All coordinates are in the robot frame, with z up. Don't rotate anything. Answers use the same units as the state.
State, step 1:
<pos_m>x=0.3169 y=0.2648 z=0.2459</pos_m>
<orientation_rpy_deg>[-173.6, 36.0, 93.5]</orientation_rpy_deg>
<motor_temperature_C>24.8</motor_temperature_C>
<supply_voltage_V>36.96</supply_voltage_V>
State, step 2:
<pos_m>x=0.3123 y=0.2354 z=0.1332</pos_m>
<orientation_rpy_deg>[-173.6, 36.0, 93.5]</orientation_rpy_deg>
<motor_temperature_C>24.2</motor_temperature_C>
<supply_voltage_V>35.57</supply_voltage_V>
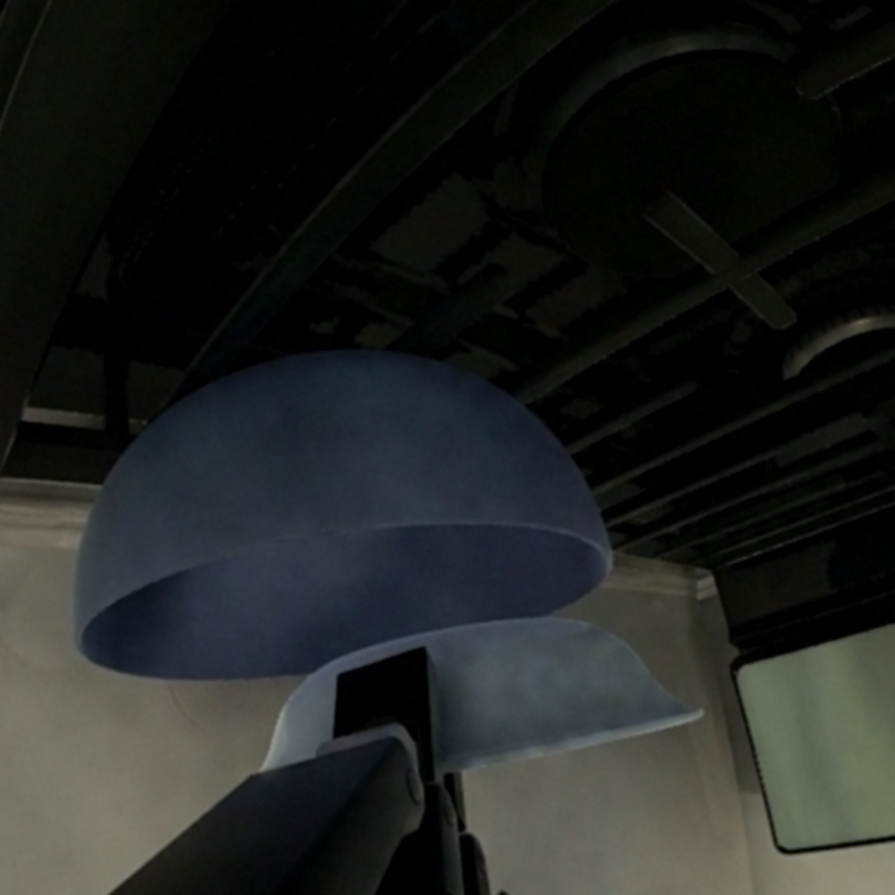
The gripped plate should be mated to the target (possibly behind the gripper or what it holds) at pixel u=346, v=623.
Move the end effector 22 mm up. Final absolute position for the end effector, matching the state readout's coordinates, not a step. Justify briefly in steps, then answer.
Now at x=0.3123 y=0.2354 z=0.1332
Move by x=0.0000 y=0.0000 z=0.0220
x: 0.3123 + 0.0000 = 0.3123
y: 0.2354 + 0.0000 = 0.2354
z: 0.1332 + 0.0220 = 0.1552
Answer: x=0.3123 y=0.2354 z=0.1552
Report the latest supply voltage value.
35.57 V
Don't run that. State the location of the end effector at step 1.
x=0.3169 y=0.2648 z=0.2459
